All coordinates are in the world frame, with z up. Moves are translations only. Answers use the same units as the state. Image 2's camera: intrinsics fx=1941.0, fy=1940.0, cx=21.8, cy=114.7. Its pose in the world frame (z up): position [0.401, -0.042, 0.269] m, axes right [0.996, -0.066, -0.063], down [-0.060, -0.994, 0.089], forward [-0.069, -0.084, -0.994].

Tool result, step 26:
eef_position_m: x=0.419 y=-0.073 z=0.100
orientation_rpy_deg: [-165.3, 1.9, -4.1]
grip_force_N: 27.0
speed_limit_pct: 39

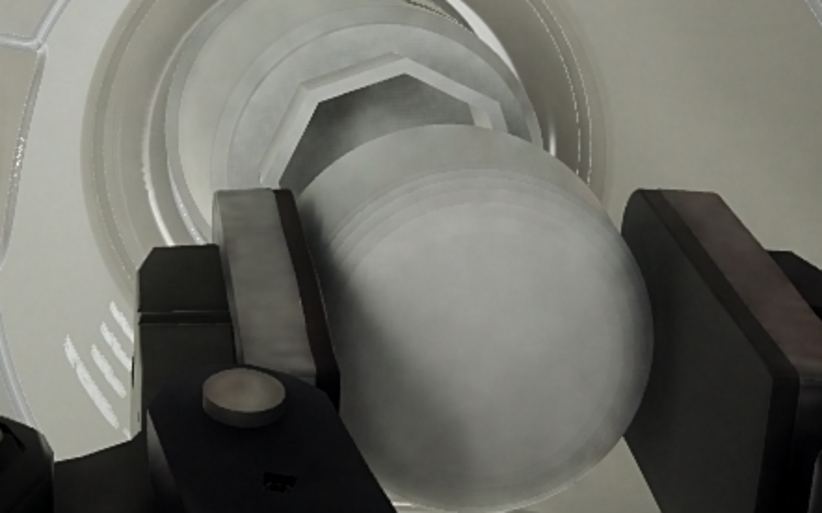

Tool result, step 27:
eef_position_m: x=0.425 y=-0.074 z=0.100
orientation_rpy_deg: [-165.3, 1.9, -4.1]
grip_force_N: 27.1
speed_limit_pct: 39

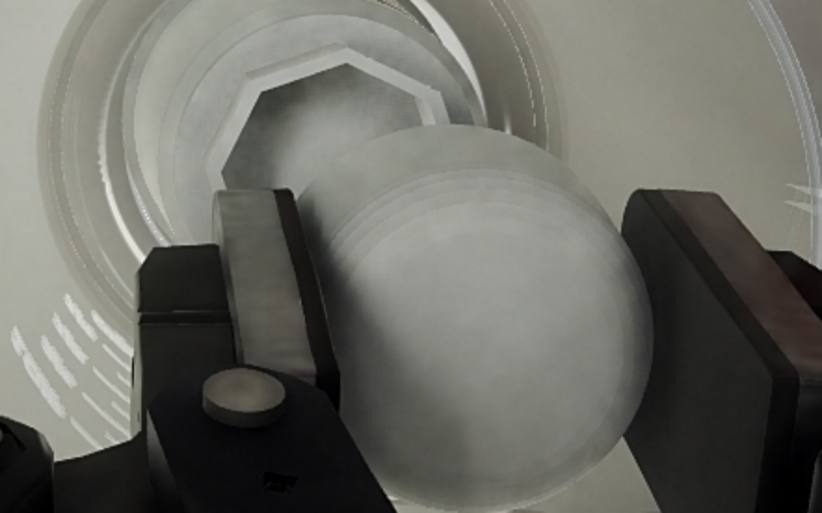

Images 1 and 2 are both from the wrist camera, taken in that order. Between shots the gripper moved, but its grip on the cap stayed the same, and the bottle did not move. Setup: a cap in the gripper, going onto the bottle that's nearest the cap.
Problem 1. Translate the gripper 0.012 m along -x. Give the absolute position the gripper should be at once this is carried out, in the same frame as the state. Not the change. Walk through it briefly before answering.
Now at x=0.425 y=-0.074 z=0.100
Move by x=-0.012 y=0.000 z=0.000
x: 0.425 - 0.012 = 0.413
y: -0.074 + 0.000 = -0.074
z: 0.100 + 0.000 = 0.100
Final answer: x=0.413 y=-0.074 z=0.100

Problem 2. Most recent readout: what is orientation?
[-165.3, 1.9, -4.1]
